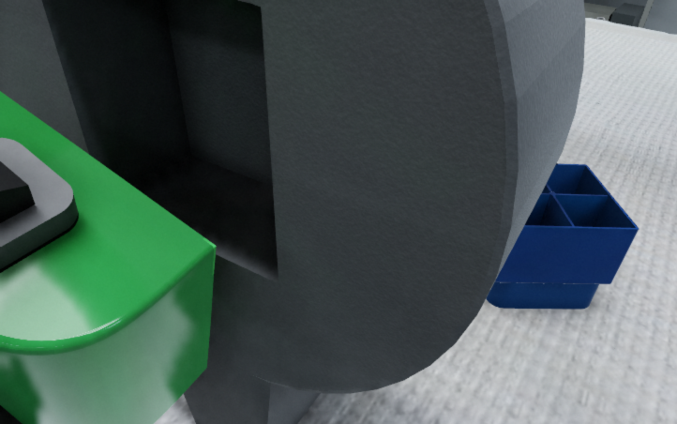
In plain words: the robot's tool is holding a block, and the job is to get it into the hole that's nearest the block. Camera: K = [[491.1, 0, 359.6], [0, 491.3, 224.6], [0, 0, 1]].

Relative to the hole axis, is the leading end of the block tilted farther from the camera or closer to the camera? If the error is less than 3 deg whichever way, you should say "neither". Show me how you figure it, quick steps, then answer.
Leading end at [112, 247]
20 mm back along its center line: [39, 301]
If it were straight, that would be at [35, 294]
The difference has a component of 1.9 px farther from the camera
At about 1.46 px/mm, that's 1.9 / 1.46 = 1.3 mm
Its rear end leans asin(1.3 / 20) = 4° that way, so its leading end points closer to the camera
=> closer
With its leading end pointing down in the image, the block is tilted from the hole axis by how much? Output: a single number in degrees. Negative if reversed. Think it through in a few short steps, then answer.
Leading end at [112, 247]
20 mm back along its center line: [39, 301]
If it were straight, that would be at [35, 294]
The difference has a component of 8.6 px down in the image
At about 4.59 px/mm, that's 8.6 / 4.59 = 1.9 mm
Its rear end leans asin(1.9 / 20) = 5° that way, so its leading end points up in the image
=> -5
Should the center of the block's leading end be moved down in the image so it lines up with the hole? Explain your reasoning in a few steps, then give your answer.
Leading end at [112, 247], hole at [161, 129]
Gap along the axis ≈ 15.2 mm
Pushed straight in, it lands at [160, 217]
Its miss has a component of 76.8 px down in the image
Scale that way ≈ 4.11 px/mm
Offset = 76.8 / 4.11 = 18.7 mm
=> no
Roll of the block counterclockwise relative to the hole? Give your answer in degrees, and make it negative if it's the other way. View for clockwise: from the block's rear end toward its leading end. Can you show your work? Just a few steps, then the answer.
Across its leading end, its midline runs from [21, 179] to [211, 319]
Matched to the hole, that would run from [34, 206] to [207, 295]
So it's rolled about 18° clockwise
=> -18
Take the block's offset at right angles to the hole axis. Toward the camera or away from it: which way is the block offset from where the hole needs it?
Away
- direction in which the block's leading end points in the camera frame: [0.50, -0.58, 0.64]
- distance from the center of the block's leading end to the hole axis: 29.4 mm
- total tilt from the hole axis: 7 deg
